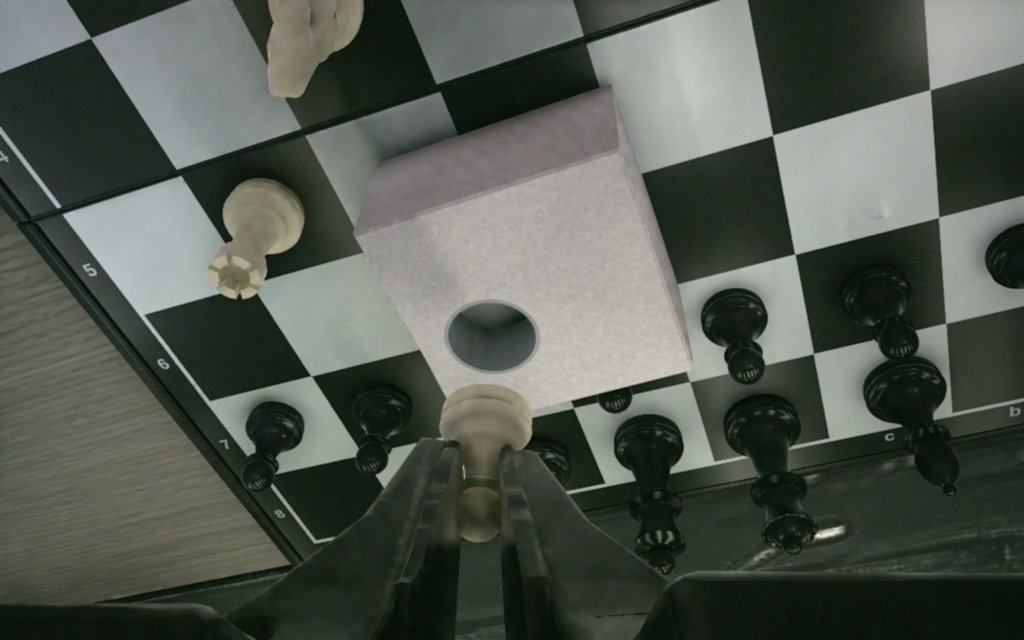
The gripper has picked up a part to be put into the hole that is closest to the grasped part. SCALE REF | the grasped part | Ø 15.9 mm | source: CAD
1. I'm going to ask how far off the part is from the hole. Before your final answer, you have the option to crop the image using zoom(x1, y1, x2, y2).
zoom(180, 90, 730, 640)
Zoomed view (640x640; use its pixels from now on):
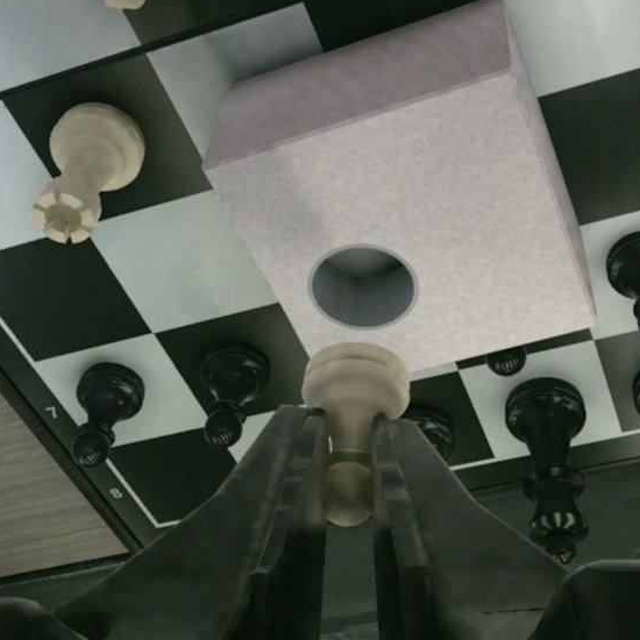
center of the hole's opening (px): (363, 288)
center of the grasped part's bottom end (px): (357, 371)
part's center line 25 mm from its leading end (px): (345, 522)
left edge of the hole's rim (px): (311, 284)
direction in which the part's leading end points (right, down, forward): [0.05, -0.74, 0.67]
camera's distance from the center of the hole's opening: 18.4 cm
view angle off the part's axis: 54°

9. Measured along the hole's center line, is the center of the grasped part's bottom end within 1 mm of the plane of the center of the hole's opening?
no
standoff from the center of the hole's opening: 32 mm
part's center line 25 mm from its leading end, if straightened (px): (346, 504)
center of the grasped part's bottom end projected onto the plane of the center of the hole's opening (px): (368, 245)

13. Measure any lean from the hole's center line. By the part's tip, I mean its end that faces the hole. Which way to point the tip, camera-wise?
Away from the camera.

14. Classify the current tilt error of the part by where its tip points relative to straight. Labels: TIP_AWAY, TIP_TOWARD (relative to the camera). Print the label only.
TIP_TOWARD

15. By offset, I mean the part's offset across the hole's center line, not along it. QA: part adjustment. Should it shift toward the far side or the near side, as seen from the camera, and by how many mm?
Far side, 10 mm
